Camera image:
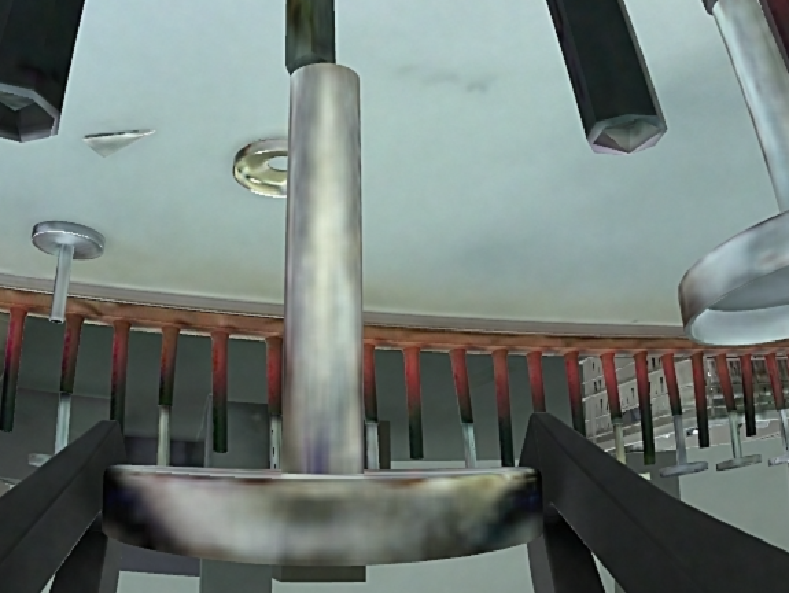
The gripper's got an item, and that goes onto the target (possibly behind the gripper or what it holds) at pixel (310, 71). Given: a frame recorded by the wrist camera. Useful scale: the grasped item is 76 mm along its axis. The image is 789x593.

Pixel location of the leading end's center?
(324, 80)

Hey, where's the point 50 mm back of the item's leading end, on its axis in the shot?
(323, 367)

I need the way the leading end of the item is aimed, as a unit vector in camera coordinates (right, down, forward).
[0.00, -0.92, 0.38]

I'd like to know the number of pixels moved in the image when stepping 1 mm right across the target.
5.7

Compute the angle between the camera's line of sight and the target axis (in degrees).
54 degrees

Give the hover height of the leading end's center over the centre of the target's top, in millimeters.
0.9 mm

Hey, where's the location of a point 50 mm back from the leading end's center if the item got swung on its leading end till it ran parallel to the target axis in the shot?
(320, 361)

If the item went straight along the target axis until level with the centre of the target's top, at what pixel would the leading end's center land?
(324, 76)

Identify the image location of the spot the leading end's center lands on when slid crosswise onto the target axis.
(310, 75)

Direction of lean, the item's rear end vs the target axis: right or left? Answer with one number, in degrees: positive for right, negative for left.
0

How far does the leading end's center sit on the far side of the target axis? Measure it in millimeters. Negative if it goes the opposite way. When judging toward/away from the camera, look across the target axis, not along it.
1.6

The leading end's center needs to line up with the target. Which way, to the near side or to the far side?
Near side

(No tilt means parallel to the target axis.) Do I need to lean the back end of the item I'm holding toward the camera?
Yes.

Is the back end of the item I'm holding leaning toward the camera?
No.
